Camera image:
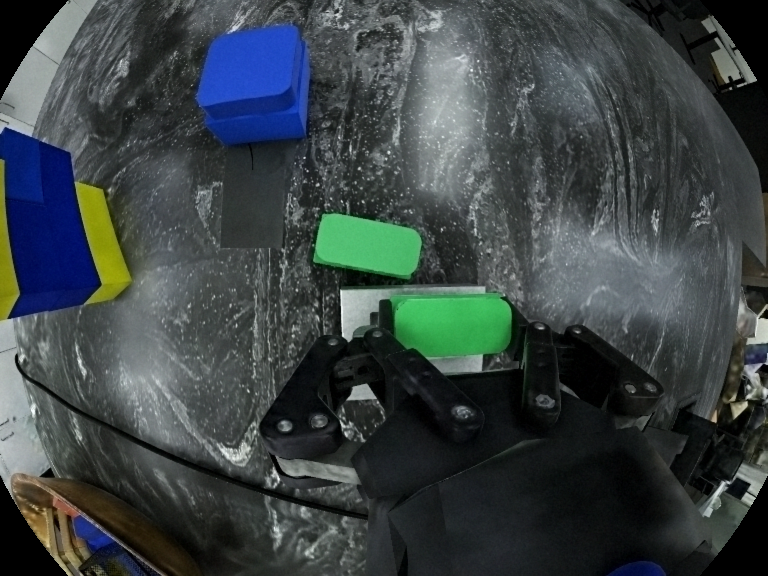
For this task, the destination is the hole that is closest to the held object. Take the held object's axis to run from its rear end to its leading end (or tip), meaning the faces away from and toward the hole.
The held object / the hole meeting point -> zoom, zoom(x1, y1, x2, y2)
zoom(290, 180, 530, 420)
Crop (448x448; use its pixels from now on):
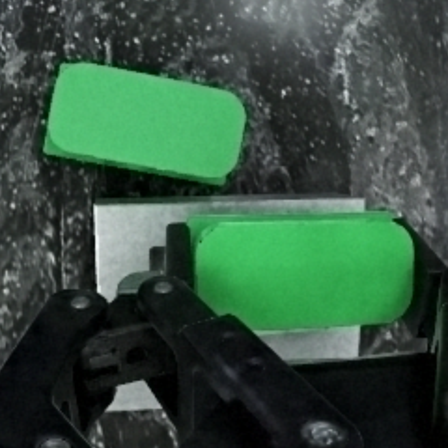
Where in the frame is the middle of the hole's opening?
(245, 290)
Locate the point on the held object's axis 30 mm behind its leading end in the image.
(302, 272)
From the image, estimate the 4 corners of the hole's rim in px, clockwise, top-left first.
(149, 246), (334, 238), (331, 328), (151, 342)
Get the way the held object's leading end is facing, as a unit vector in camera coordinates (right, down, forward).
[0.02, 0.00, 1.00]
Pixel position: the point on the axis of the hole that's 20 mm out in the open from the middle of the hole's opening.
(262, 306)
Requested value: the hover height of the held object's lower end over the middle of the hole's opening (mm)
7.3 mm
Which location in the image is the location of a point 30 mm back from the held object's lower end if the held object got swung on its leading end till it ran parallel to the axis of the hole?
(317, 281)
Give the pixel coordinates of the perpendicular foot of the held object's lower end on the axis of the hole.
(251, 295)
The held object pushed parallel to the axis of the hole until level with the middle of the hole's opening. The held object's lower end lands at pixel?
(276, 257)
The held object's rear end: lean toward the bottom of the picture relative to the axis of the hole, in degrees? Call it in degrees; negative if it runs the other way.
-5
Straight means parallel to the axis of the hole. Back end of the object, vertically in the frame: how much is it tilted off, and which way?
5°, up
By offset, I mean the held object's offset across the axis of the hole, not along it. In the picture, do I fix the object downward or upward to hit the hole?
Fix it downward in the picture.
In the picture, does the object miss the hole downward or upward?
It misses upward in the picture.
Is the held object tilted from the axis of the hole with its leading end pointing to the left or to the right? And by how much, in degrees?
Right, 8°
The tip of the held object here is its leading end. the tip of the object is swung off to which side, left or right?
right
